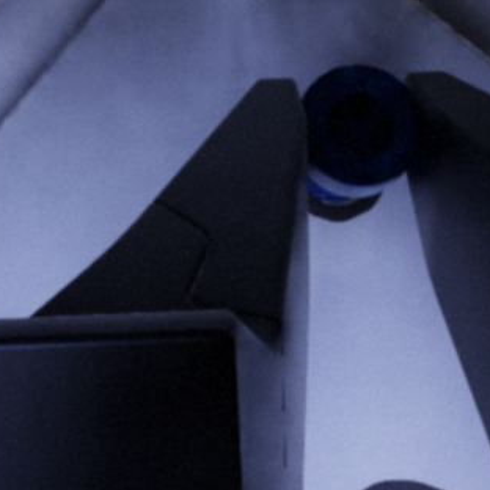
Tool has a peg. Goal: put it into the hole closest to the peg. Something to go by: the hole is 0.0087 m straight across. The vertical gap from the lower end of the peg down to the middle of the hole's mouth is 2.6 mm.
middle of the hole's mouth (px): (337, 171)
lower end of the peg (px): (333, 171)
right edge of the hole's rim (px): (371, 171)
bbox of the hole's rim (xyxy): [303, 137, 371, 206]
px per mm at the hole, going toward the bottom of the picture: 7.8
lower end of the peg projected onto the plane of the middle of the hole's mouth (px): (334, 170)
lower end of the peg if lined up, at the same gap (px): (336, 172)
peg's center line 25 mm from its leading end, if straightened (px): (328, 182)
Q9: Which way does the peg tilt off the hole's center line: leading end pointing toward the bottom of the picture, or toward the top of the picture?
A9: down
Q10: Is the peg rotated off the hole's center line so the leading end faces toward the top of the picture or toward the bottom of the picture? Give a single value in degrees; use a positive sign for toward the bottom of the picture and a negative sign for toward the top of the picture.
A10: +11
